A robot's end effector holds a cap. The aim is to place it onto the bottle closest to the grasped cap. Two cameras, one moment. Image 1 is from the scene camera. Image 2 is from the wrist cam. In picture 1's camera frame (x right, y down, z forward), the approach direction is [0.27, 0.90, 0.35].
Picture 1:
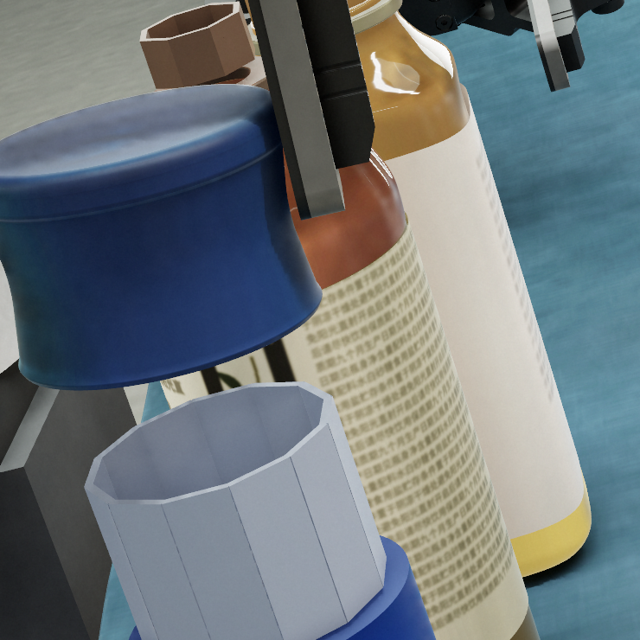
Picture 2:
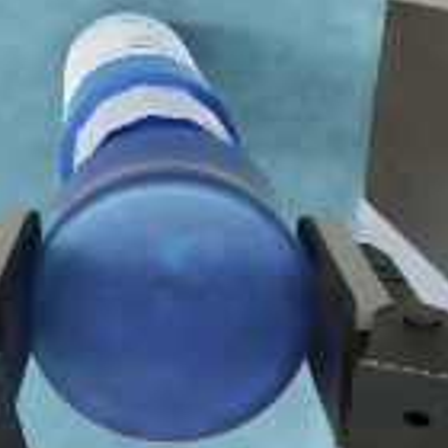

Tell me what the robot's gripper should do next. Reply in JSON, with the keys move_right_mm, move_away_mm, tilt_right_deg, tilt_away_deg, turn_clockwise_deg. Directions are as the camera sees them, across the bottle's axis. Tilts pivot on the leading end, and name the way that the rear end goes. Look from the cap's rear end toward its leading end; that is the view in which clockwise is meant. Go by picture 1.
{"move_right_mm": -0.3, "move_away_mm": -3.4, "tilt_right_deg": -5, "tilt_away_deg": -3, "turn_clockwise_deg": 0}
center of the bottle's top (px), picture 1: (209, 441)
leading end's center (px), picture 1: (172, 332)
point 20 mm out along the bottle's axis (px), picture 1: (167, 323)
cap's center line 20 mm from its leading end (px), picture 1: (140, 207)
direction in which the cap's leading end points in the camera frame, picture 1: [0.20, 0.94, 0.29]
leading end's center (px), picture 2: (167, 238)
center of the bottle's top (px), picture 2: (160, 195)
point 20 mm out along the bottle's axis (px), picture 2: (168, 226)
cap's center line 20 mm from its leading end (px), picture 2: (168, 284)
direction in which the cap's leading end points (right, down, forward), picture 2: [0.01, -0.21, 0.98]
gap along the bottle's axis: 17.3 mm
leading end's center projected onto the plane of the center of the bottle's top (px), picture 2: (160, 210)
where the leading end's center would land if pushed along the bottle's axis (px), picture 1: (208, 432)
